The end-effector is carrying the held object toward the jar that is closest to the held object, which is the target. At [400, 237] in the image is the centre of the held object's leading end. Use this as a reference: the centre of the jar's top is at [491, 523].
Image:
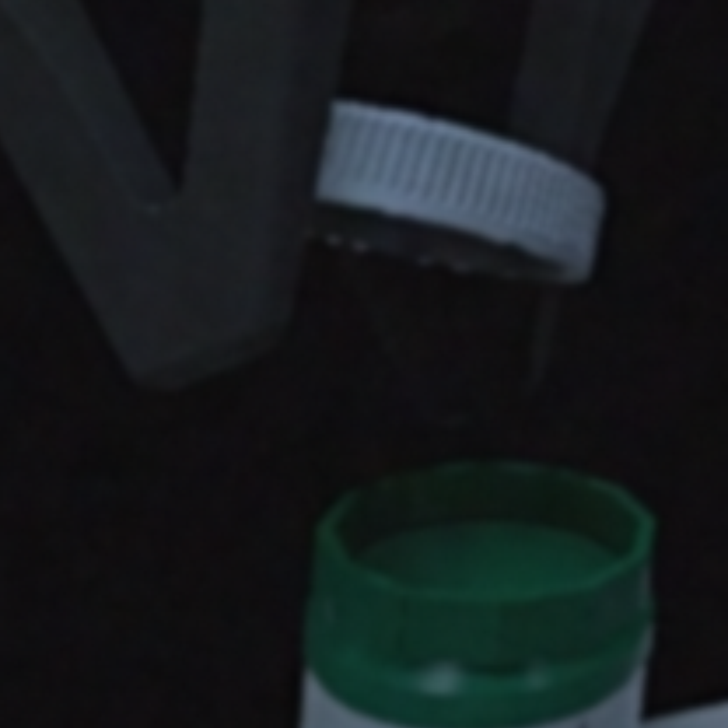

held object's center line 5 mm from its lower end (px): [412, 192]
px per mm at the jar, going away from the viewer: 3.9
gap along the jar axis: 29.7 mm
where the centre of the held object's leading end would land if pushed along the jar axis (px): [377, 504]
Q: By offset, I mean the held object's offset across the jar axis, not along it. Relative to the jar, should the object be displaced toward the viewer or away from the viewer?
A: Toward the viewer
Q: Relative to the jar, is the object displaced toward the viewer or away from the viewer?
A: Away from the viewer
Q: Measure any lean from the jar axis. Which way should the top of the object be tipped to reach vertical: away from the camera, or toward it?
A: toward
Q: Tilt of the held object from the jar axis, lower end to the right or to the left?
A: left
